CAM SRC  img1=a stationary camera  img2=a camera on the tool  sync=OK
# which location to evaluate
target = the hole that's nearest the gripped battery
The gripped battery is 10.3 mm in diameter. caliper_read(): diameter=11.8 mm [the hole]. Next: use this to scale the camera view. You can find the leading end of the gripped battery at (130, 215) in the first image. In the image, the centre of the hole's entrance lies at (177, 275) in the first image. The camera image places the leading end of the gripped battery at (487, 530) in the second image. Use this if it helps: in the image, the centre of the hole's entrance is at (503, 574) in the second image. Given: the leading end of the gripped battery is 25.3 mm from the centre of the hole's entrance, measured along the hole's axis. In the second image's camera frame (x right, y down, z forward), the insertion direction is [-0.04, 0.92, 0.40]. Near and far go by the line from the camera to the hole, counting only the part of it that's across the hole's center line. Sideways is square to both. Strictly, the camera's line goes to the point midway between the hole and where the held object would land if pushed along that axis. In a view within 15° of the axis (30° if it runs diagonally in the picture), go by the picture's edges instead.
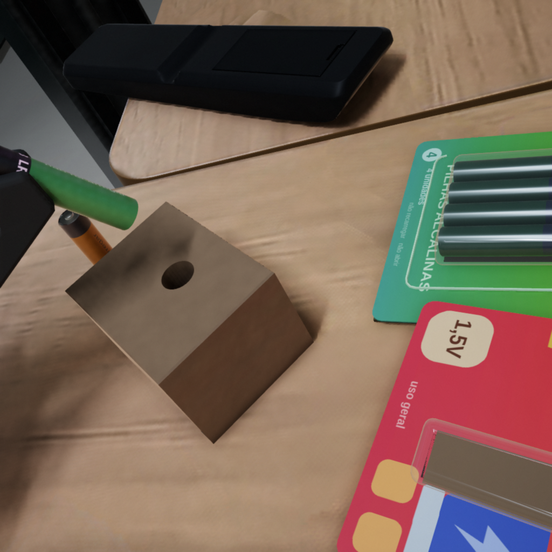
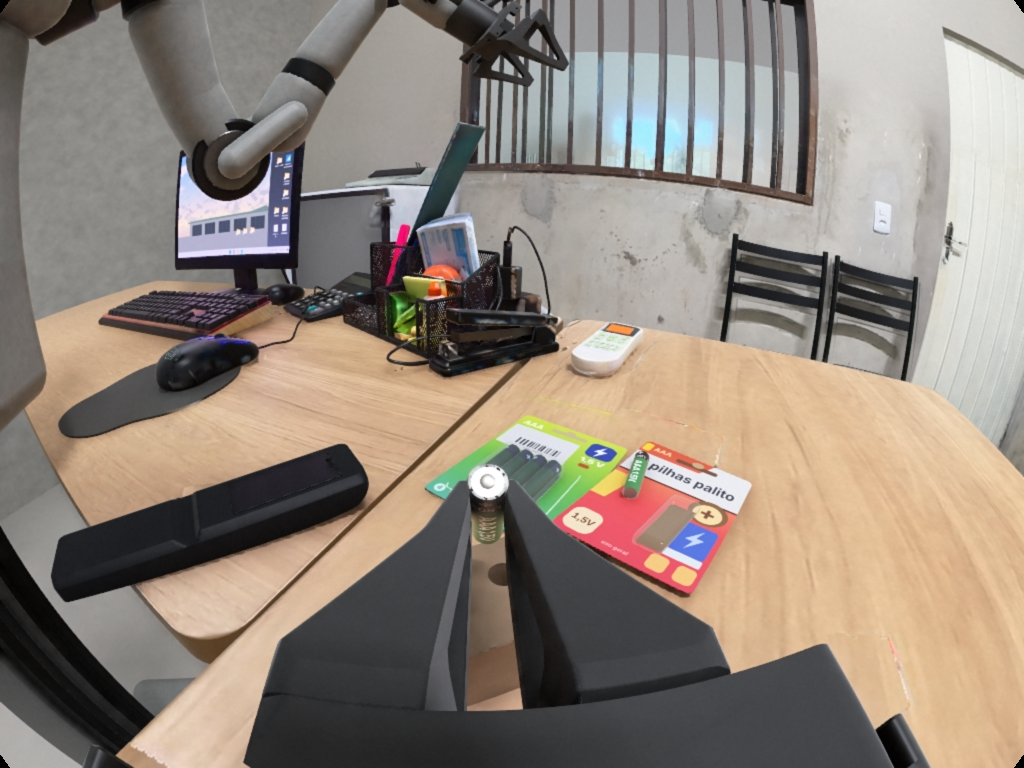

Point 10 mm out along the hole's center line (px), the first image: (163, 255)
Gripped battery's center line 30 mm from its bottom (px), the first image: (37, 179)
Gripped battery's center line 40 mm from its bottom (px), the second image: (487, 487)
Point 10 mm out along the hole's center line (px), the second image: (504, 556)
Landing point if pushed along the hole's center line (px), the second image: (487, 578)
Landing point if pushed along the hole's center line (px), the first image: (168, 266)
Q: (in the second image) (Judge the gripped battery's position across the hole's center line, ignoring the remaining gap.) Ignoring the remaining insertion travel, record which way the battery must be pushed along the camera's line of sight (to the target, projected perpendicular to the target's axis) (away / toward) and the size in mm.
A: Away, 2.4 mm
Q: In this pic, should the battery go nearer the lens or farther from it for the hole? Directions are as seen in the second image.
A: Farther
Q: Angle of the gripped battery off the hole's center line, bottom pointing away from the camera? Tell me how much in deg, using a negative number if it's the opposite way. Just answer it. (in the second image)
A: 31
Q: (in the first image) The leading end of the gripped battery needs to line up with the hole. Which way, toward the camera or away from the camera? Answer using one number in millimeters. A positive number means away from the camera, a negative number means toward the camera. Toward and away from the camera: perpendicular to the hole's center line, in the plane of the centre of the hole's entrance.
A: -6.5
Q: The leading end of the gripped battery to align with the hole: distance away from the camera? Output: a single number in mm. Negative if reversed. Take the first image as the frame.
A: -6.5
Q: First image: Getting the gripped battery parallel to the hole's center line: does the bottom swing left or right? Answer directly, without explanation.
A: Left
